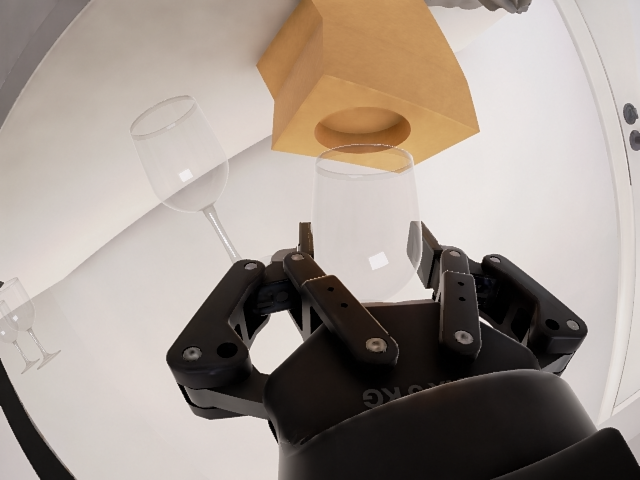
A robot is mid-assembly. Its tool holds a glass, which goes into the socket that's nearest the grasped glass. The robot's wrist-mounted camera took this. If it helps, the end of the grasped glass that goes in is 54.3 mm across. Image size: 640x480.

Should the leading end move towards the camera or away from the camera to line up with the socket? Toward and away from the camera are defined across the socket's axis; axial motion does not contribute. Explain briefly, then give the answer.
Leading end at (363, 161), socket at (362, 133)
Gap along the axis ≈ 20.2 mm
Pushed straight in, it lands at (361, 128)
Its miss has a component of 5.0 px towards the camera
Scale that way ≈ 0.85 px/mm
Offset = 5.0 / 0.85 = 5.9 mm
Final answer: Away
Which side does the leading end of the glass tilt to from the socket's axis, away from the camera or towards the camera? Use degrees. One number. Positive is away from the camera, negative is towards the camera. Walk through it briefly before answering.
If it were straight, the glass would be seen about 66° from end-on
It's seen about 72° from end-on
Its rear end leans 72 - 66 = 6° away from the camera, so its leading end points towards the camera
Final answer: -6
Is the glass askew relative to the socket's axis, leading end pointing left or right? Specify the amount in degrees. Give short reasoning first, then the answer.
Leading end at (363, 161)
50 mm back along its center line: (366, 255)
If it were straight, that would be at (368, 255)
The difference has a component of 1.6 px left
At about 1.99 px/mm, that's 1.6 / 1.99 = 0.8 mm
Its rear end leans asin(0.8 / 50) = 1° that way, so its leading end points right
Final answer: Right, 1°
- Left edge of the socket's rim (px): (314, 136)
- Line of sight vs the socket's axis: 61°
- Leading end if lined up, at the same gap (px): (364, 165)
